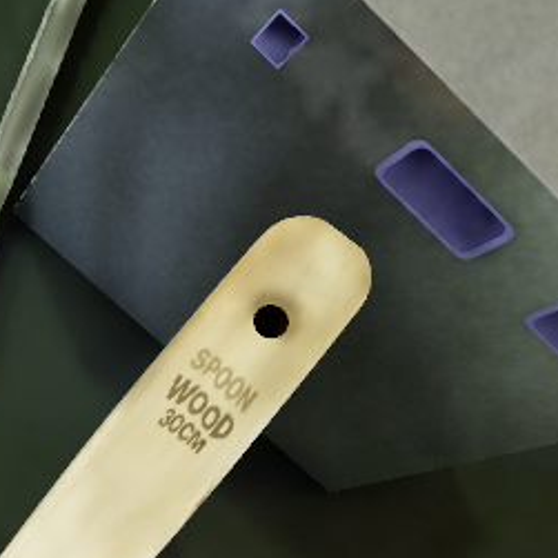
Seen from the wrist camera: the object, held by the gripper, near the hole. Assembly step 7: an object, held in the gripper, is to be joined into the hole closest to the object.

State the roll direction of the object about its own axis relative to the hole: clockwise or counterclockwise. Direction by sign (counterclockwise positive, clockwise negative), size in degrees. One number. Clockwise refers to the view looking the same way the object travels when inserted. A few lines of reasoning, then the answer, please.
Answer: Across its leading end, its midline runs from [303, 221] to [361, 265]
Matched to the hole, that would run from [307, 217] to [356, 268]
So it's rolled about 10° counterclockwise
Final answer: 10
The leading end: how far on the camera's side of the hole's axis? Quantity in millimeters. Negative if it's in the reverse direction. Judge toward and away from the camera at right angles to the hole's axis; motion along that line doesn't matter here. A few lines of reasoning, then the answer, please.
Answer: Leading end at [332, 243], hole at [443, 202]
Gap along the axis ≈ 21.3 mm
Pushed straight in, it lands at [397, 152]
Its miss has a component of 32.4 px toward the camera
Scale that way ≈ 5.69 px/mm
Offset = 32.4 / 5.69 = 5.7 mm
Final answer: 5.7
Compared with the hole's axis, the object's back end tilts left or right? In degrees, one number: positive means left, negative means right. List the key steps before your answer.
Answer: Leading end at [332, 243]
50 mm back along its center line: [160, 452]
If it were straight, that would be at [174, 462]
The difference has a component of 17.1 px left
At about 5.83 px/mm, that's 17.1 / 5.83 = 2.9 mm
Its back end leans asin(2.9 / 50) = 3° that way, so its leading end points right
Final answer: 3
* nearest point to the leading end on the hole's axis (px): [379, 291]
